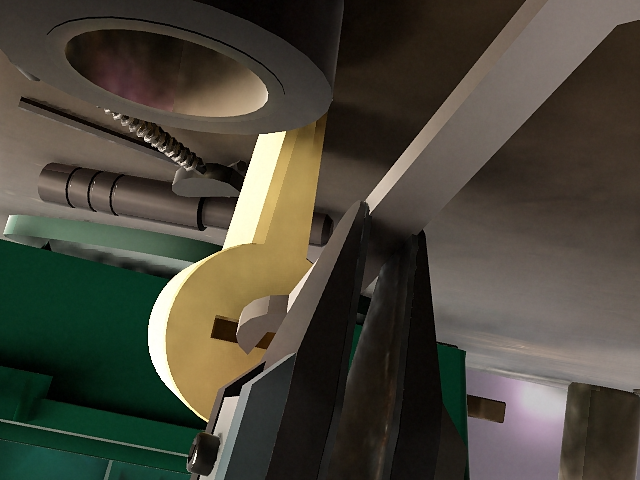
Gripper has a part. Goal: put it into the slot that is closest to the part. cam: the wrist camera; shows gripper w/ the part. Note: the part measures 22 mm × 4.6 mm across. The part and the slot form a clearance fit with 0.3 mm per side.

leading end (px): (272, 353)
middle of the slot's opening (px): (260, 336)
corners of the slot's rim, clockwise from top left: (215, 314), (308, 335), (303, 357), (210, 337)
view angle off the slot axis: 16°
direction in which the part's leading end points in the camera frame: [-0.44, 0.57, 0.69]
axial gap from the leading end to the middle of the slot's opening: 3.0 mm
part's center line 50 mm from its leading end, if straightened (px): (372, 375)
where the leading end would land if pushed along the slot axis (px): (268, 352)
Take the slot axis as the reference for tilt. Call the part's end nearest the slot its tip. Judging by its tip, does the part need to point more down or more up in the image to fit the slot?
up
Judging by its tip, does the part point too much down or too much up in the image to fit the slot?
down
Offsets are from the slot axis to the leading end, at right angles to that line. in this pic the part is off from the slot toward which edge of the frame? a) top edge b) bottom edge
b
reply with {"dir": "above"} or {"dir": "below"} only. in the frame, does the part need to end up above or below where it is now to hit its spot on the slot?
{"dir": "above"}
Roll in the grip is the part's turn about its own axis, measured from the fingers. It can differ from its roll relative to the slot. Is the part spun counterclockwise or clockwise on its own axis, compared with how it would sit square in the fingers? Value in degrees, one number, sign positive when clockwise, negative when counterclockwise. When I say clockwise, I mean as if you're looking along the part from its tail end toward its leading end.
-1
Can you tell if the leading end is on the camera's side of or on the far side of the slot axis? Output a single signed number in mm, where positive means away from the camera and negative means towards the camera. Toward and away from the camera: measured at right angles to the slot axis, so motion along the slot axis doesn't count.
+2.5
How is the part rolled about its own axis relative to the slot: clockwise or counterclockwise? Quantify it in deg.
clockwise, 6°
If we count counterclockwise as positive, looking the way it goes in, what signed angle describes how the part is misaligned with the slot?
-6°
